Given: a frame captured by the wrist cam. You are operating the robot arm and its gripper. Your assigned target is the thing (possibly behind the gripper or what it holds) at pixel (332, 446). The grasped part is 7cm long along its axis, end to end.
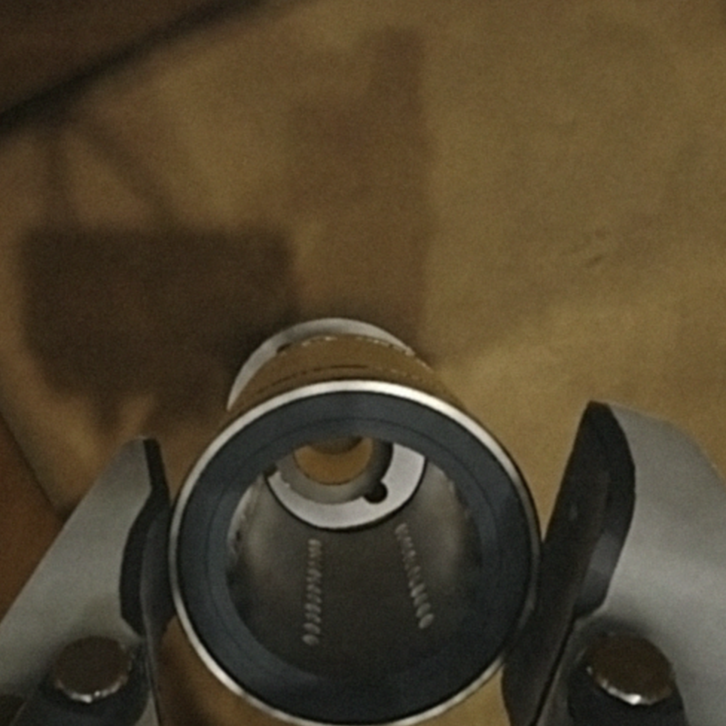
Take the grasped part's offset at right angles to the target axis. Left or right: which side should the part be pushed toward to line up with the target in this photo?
left
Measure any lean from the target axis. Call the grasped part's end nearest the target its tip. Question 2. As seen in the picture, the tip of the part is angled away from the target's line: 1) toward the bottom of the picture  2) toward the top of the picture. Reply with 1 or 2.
1
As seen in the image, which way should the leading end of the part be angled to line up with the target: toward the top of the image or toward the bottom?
top
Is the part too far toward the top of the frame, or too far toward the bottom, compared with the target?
Too far toward the top
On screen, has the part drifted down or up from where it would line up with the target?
Up
